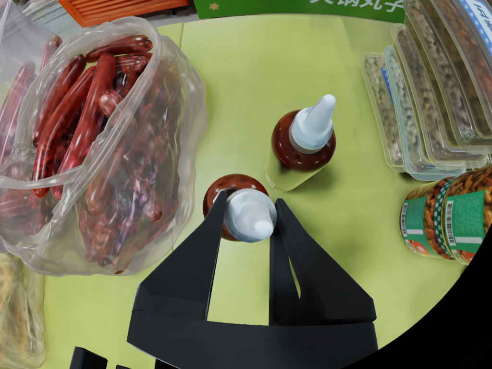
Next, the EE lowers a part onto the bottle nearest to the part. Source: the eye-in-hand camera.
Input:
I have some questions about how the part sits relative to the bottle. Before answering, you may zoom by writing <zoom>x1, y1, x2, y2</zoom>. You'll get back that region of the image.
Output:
<zoom>210, 160, 320, 270</zoom>
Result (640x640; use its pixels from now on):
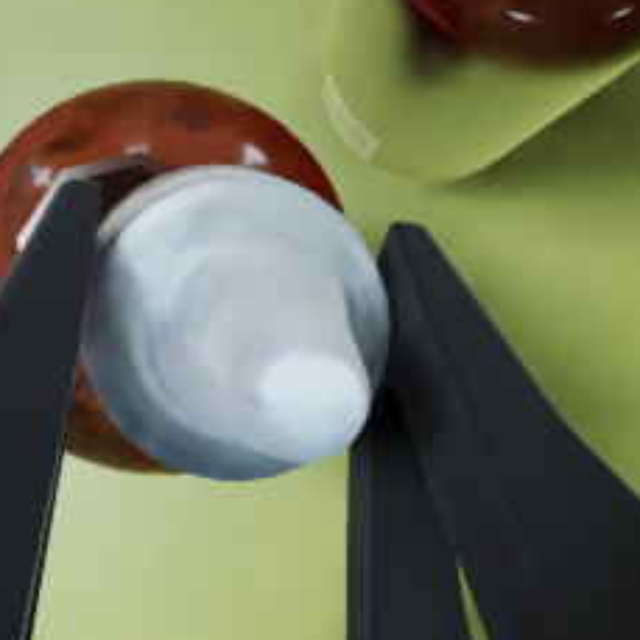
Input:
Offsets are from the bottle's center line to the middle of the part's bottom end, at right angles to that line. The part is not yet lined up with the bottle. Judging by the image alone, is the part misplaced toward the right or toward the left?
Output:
Toward the right
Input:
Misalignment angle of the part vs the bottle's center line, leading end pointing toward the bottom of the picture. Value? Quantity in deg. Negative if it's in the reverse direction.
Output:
-9
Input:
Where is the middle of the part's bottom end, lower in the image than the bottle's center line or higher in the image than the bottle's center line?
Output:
lower
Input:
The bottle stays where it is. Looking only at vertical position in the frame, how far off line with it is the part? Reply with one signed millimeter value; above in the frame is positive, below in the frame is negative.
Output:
-5.3 mm
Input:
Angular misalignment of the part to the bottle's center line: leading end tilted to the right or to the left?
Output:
left
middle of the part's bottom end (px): (214, 306)
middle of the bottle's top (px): (123, 257)
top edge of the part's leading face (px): (217, 164)
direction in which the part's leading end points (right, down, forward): [-0.10, 0.00, 0.99]
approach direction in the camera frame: [0.06, 0.15, 0.99]
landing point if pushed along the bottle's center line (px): (218, 308)
